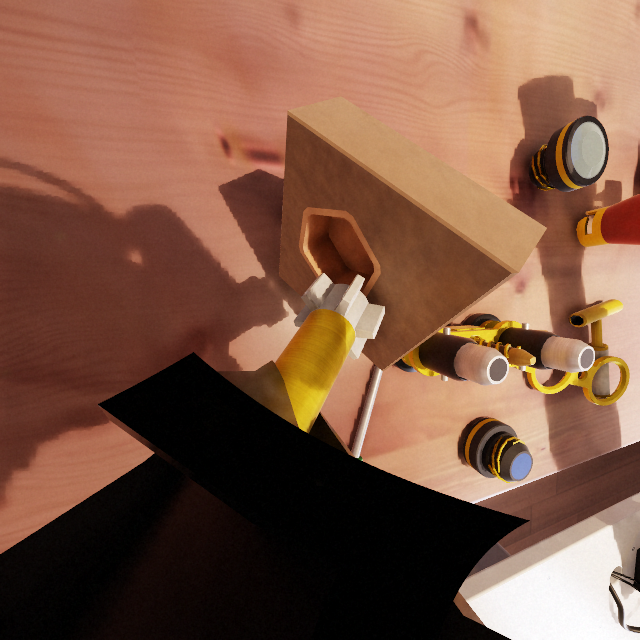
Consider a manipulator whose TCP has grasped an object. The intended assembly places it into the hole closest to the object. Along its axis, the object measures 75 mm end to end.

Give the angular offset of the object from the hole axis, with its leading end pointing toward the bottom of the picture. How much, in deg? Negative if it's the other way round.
-10

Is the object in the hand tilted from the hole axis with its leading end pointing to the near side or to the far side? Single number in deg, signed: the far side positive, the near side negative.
16

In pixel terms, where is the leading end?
(346, 303)

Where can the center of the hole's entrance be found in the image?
(334, 258)

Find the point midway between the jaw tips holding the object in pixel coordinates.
(278, 396)

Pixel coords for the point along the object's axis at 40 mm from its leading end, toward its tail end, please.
(304, 374)

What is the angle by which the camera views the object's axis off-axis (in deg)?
42°

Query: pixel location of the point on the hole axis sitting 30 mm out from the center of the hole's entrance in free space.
(282, 295)

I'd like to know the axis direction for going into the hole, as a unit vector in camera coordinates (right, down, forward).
[0.68, -0.58, 0.45]

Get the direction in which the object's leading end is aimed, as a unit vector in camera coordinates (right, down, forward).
[0.42, -0.62, 0.66]

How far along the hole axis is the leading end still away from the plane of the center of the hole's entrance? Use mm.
7.6 mm

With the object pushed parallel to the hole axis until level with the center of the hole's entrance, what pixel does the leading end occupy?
(356, 294)

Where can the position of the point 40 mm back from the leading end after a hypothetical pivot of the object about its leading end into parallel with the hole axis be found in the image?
(276, 364)
